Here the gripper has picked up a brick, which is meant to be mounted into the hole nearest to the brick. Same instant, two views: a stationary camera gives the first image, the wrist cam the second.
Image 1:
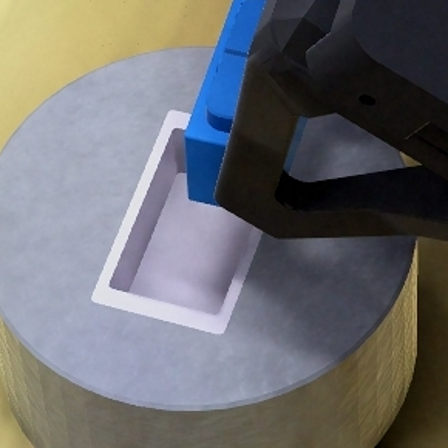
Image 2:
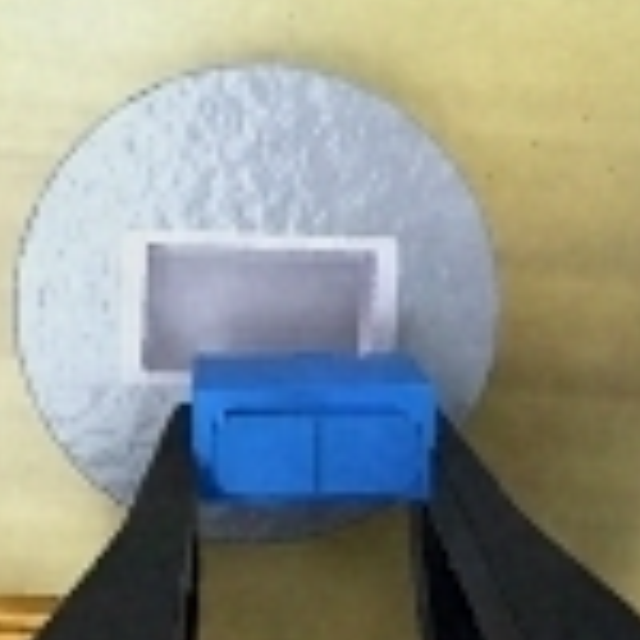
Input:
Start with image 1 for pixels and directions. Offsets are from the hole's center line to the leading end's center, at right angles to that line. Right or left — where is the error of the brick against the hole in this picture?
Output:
Right
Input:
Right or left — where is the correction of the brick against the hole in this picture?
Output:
Left
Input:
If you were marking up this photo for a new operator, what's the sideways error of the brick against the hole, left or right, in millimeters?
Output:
Right, 11.7 mm
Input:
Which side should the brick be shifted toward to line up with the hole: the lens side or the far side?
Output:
the lens side
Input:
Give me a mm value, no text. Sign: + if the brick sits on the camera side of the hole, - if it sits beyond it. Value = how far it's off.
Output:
-1.8
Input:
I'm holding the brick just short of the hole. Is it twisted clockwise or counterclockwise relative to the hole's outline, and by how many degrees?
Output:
Counterclockwise, 2 degrees.
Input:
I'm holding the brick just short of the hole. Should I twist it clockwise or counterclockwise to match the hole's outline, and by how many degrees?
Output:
Clockwise, 2 degrees.
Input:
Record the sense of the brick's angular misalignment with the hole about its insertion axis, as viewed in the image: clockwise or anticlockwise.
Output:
anticlockwise
